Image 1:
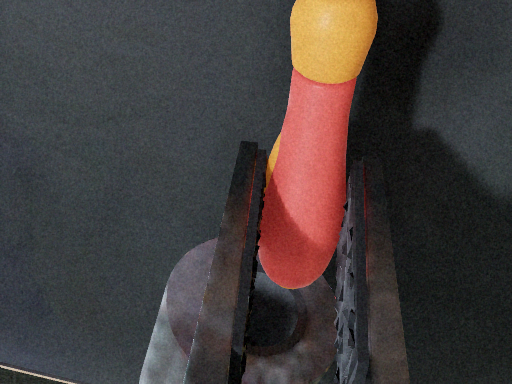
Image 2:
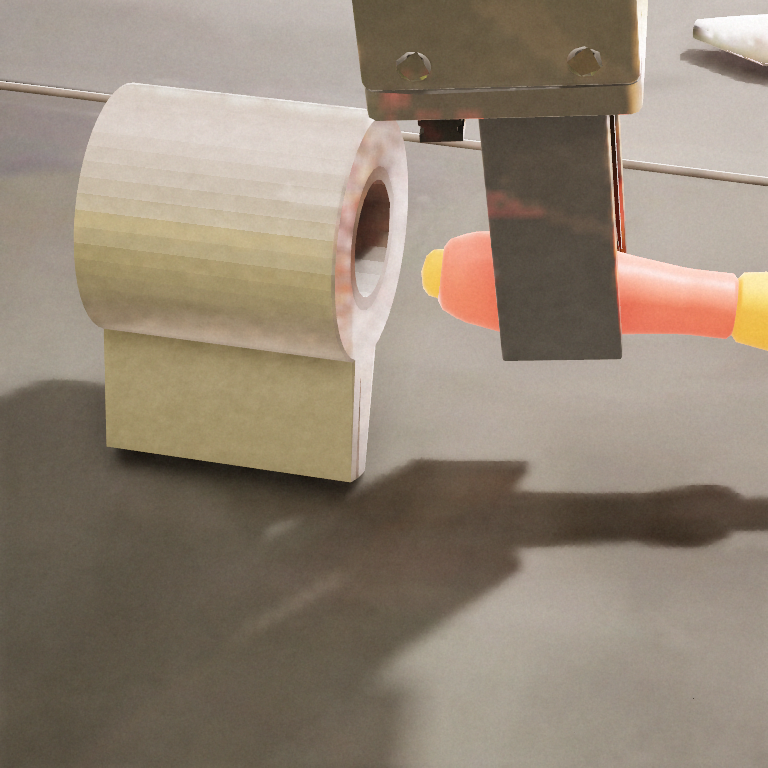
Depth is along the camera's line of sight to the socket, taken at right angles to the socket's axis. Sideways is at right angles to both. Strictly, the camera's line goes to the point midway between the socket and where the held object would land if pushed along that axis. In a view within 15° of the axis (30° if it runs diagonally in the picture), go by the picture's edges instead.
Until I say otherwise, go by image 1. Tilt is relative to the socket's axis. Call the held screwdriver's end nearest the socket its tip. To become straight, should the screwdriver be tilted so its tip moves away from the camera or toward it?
It should be tilted so its tip moves away from the camera.

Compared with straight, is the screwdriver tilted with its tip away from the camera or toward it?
It's tilted with its tip toward the camera.

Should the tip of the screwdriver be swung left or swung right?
It should be swung left.

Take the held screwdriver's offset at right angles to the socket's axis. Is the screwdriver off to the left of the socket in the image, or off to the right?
It's off to the right.

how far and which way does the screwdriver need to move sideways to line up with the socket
4.6 mm left

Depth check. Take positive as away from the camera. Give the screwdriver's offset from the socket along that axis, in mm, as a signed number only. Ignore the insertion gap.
+4.2

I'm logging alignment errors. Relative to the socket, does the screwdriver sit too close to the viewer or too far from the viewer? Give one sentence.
It sits too far from the viewer.
